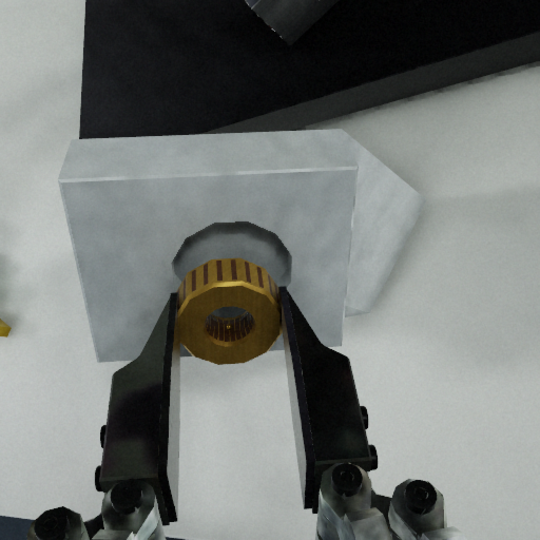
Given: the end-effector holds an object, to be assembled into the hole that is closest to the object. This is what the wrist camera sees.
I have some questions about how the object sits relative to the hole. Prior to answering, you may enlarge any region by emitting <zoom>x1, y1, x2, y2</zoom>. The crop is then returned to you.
<zoom>120, 190, 330, 400</zoom>
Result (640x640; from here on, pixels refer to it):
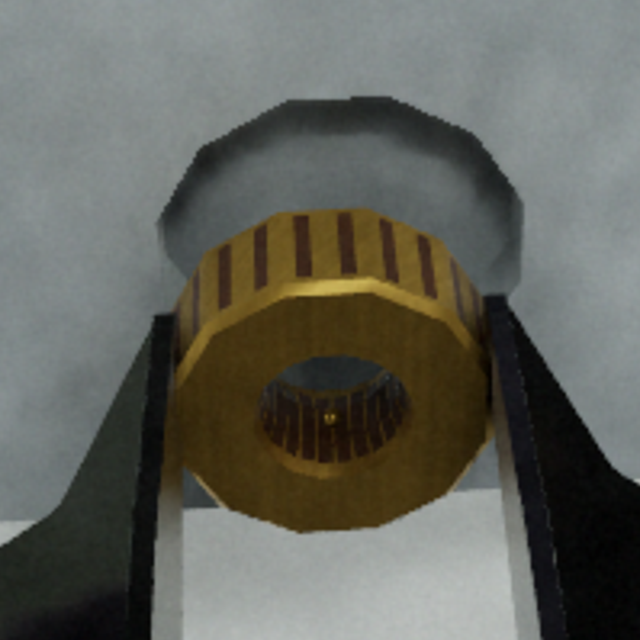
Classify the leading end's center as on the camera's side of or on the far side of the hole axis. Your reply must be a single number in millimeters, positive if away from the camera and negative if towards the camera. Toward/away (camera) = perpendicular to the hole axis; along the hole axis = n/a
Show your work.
Leading end at (327, 332), hole at (342, 252)
Gap along the axis ≈ 5.0 mm
Pushed straight in, it lands at (325, 298)
Its miss has a component of 44.6 px away from the camera
Scale that way ≈ 8.64 px/mm
Offset = 44.6 / 8.64 = 5.2 mm
Answer: 5.2
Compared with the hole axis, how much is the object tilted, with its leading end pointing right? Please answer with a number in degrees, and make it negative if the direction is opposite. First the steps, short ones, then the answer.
Leading end at (327, 332)
10 mm back along its center line: (332, 402)
If it were straight, that would be at (333, 404)
The difference has a component of 0.6 px left
At about 11.57 px/mm, that's 0.6 / 11.57 = 0.1 mm
Its rear end leans asin(0.1 / 10) = 1° that way, so its leading end points right
Answer: 1
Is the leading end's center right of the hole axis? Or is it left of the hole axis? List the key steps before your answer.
Leading end at (327, 332), hole at (342, 252)
Gap along the axis ≈ 5.0 mm
Pushed straight in, it lands at (325, 298)
Its miss has a component of 20.9 px left
Scale that way ≈ 10.89 px/mm
Offset = 20.9 / 10.89 = 1.9 mm
Answer: left
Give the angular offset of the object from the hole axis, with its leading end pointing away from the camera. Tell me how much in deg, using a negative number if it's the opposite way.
1
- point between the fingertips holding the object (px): (331, 305)
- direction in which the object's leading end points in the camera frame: [-0.09, -0.57, 0.81]
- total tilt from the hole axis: 1°
